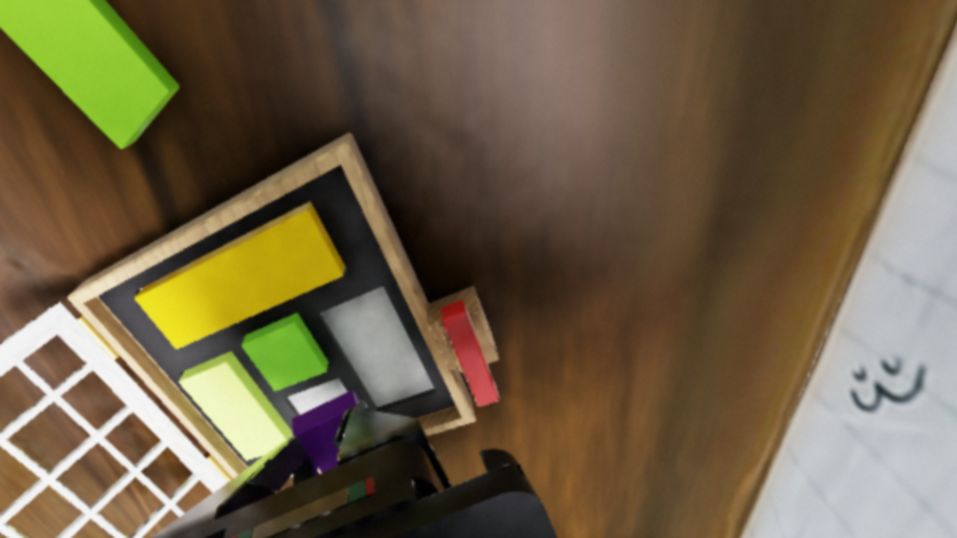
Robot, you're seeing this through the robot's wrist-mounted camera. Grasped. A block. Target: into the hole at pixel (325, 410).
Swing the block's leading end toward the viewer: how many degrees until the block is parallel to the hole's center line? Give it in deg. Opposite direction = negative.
+3
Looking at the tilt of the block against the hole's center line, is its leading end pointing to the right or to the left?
Left
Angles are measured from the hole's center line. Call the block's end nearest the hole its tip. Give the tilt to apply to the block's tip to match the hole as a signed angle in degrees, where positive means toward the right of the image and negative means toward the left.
+11°
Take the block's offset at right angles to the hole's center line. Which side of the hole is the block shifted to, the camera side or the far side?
The camera side, 20 mm.
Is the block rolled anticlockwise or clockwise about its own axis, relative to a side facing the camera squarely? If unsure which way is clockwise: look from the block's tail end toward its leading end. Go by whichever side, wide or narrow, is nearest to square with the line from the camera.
Anticlockwise
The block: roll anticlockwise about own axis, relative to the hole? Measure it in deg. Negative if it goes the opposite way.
0
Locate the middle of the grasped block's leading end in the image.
(337, 426)
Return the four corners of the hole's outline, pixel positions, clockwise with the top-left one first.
(283, 398), (338, 377), (367, 422), (314, 440)
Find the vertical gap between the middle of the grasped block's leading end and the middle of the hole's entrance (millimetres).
31 mm
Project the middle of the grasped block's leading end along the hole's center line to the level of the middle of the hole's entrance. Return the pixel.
(343, 380)
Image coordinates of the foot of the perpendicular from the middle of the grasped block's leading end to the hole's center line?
(317, 457)
